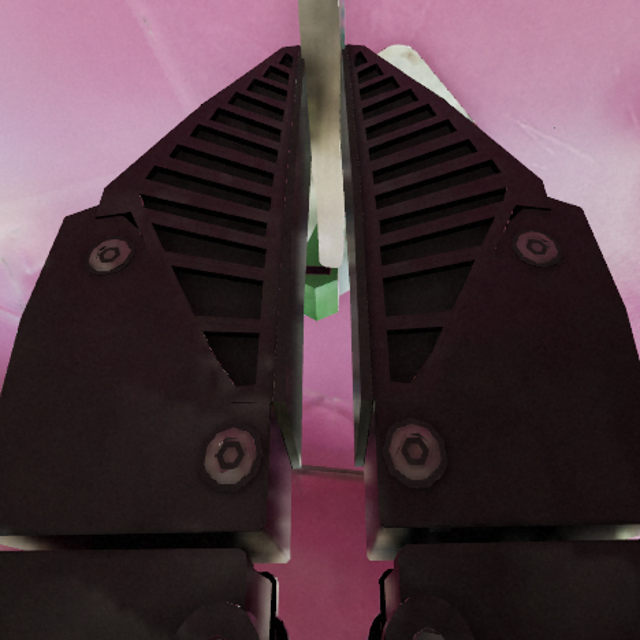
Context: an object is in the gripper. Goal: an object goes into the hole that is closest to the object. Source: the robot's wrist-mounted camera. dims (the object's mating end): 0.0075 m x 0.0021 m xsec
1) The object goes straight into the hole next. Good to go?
Not yet. Swing the object's back end 15° further from the camera, pivoting on its leading end. Twist it 6° anticlockwise, as seen from its back end. Shift the object 5 mm to the left and 7 mm further from the camera. Then slide it straight in.
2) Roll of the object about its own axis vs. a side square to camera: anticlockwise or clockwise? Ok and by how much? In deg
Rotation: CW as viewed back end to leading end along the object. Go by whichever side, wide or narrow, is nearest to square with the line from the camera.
clockwise, 10°
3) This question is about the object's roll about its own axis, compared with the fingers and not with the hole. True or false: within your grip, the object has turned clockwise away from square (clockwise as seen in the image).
True
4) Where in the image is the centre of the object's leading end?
(331, 264)
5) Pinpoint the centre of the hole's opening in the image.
(316, 270)
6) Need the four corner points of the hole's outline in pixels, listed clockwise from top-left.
(304, 266), (330, 266), (329, 274), (303, 273)
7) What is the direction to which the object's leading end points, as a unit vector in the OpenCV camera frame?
[0.01, 0.60, 0.80]
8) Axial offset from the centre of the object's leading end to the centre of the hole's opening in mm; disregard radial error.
10 mm
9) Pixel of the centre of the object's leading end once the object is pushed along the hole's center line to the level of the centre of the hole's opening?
(331, 285)
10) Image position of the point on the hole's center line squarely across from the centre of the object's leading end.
(315, 250)
